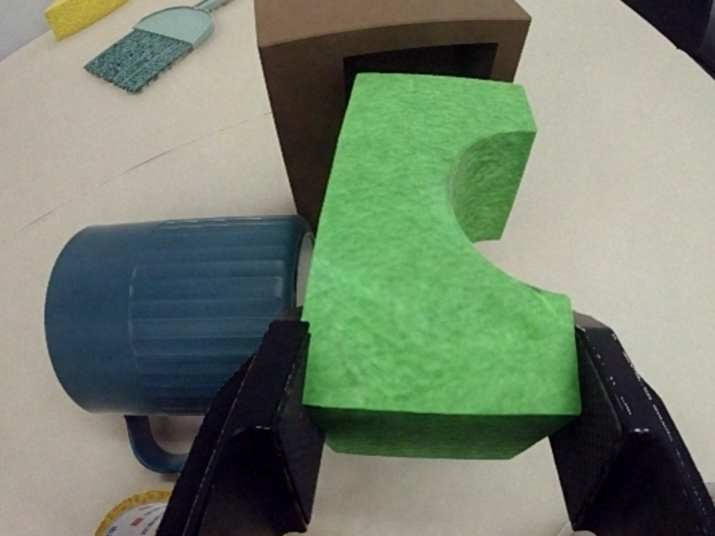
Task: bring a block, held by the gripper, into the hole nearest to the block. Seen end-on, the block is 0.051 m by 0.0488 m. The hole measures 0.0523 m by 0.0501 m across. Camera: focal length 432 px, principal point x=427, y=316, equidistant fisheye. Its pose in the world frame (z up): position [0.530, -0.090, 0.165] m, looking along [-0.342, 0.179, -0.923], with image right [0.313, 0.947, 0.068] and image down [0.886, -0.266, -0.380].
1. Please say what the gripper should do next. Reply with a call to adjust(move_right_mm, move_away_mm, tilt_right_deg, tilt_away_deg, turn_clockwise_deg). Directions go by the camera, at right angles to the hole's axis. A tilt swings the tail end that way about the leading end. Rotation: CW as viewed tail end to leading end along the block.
adjust(-0.1, -0.7, 16, 13, 1)
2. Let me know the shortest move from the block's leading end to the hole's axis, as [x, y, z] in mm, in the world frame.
[0.0, -0.3, 0.6]
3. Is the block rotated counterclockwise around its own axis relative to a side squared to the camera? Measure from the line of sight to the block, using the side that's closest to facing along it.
no
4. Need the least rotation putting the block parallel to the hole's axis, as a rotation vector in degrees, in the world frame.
[0, 6, 20]
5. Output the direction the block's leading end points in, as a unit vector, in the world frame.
[-0.94, 0.34, -0.10]
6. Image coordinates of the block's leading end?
x=435, y=136
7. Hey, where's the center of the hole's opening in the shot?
x=418, y=104
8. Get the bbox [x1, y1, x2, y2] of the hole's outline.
[343, 42, 498, 164]
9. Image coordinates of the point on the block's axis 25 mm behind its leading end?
x=434, y=188
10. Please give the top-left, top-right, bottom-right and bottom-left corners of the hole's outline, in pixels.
x=343, y=57, x=498, y=42, x=473, y=142, x=350, y=164
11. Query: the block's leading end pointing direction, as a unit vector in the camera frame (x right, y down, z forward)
[0.02, -0.88, 0.47]
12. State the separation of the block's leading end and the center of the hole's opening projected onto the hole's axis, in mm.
17.2
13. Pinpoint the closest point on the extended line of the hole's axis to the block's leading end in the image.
x=434, y=135
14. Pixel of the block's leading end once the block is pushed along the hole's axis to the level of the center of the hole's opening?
x=419, y=105
